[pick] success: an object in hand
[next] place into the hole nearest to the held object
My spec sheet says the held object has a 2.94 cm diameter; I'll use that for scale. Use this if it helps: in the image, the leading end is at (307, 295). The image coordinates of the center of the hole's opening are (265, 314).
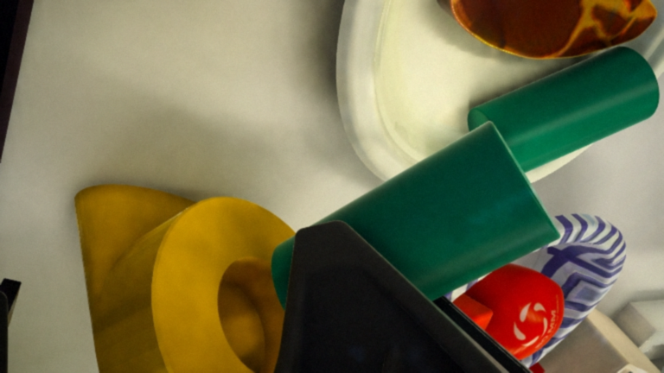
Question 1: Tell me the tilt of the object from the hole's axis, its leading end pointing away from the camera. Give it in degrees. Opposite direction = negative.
-10
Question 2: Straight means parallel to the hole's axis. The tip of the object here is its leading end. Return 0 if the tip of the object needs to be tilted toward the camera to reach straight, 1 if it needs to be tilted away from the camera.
1
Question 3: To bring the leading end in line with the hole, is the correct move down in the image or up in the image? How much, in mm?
0 mm
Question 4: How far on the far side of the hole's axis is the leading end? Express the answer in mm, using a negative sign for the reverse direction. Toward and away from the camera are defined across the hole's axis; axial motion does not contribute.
+2
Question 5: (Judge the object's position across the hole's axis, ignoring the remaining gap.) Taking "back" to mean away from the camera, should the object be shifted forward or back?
forward
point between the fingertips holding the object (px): (353, 245)
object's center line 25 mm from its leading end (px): (390, 250)
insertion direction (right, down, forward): [-0.77, 0.42, 0.48]
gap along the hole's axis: 14 mm
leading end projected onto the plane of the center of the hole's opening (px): (268, 312)
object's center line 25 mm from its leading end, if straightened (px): (388, 259)
